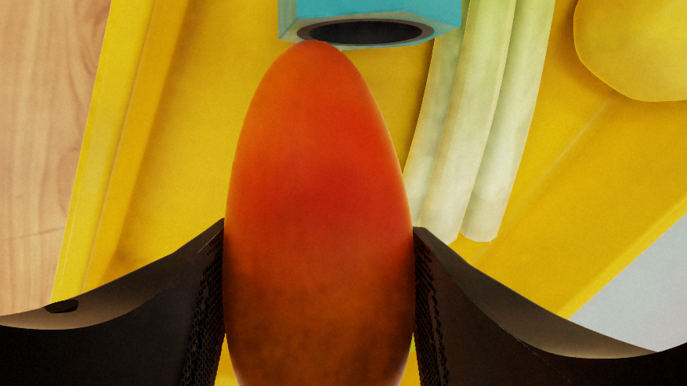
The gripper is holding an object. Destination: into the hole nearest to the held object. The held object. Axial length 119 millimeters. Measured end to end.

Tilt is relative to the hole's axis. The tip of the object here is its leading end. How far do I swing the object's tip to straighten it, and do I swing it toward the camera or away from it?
17.5°, toward the camera

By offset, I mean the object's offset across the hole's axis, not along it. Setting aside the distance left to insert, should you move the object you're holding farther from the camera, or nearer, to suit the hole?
Farther

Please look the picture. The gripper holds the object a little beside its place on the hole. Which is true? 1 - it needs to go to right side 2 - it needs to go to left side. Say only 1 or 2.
1

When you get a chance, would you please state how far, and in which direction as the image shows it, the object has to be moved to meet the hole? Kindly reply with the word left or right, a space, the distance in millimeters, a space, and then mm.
right 17 mm

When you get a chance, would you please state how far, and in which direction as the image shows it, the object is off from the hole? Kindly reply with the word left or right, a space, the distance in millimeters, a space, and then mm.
left 17 mm
